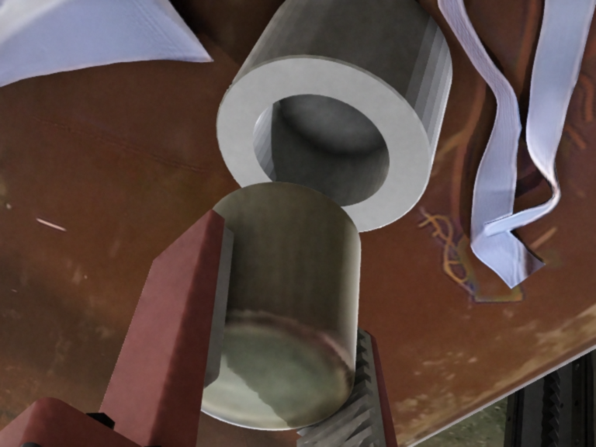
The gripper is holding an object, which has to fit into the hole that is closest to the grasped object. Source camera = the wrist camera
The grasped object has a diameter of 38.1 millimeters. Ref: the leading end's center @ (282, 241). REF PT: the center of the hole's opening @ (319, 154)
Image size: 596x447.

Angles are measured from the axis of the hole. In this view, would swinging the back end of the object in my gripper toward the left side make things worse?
No
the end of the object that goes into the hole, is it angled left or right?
left
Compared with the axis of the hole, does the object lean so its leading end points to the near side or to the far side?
Far side
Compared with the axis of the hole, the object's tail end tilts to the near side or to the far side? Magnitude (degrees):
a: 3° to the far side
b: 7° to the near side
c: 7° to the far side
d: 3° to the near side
b
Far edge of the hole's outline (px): (300, 200)
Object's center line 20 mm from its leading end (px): (271, 301)
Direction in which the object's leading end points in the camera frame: [0.10, -0.65, 0.75]
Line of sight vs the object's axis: 43°
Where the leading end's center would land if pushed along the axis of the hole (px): (318, 154)
